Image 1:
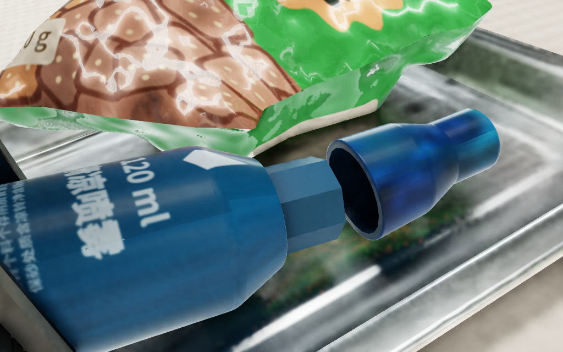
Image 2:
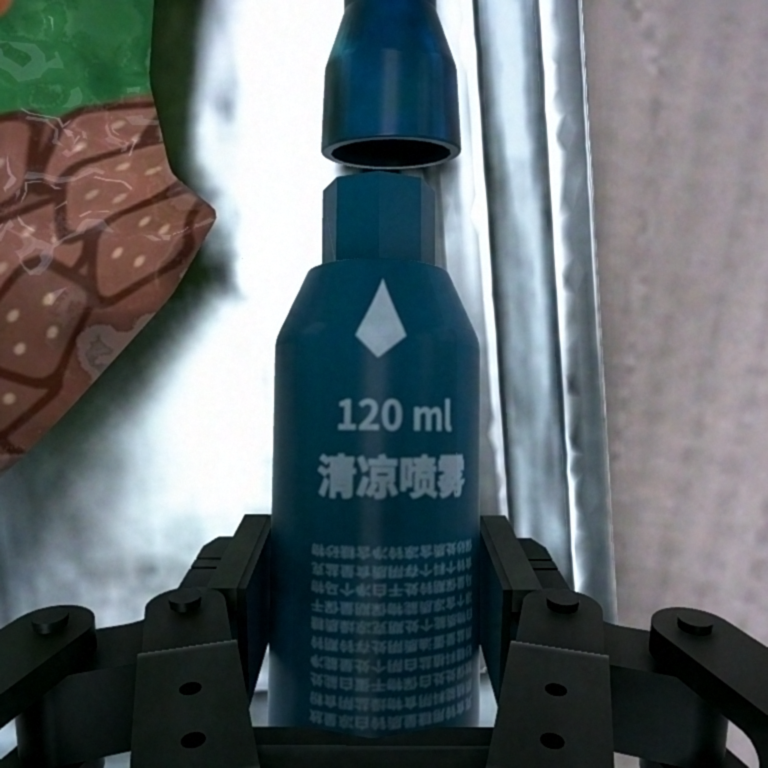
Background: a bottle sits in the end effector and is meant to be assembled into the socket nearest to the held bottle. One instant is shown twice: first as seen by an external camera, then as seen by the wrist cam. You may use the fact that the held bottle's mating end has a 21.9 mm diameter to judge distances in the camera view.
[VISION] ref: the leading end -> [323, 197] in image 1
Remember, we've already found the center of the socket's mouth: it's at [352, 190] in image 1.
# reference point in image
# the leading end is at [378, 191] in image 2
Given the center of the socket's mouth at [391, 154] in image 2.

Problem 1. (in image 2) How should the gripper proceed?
Swing the bottle's tail end 9° to the far side, pivoting on its leading end. Shift the bottle 2.6 mm right. Then slide it straight in.
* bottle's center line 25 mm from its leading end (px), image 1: [237, 220]
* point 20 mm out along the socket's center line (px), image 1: [287, 218]
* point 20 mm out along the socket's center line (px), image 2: [391, 251]
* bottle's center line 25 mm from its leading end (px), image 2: [377, 309]
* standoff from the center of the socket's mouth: 7.5 mm
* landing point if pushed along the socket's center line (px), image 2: [378, 154]
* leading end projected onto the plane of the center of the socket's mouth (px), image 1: [347, 187]
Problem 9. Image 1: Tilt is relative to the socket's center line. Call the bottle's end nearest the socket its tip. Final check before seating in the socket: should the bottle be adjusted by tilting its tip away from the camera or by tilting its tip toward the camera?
It should be adjusted by tilting its tip 5° toward the camera.
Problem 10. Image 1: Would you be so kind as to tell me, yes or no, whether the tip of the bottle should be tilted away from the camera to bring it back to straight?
No
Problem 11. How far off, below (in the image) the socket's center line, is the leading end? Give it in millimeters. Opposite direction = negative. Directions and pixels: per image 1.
-1.5
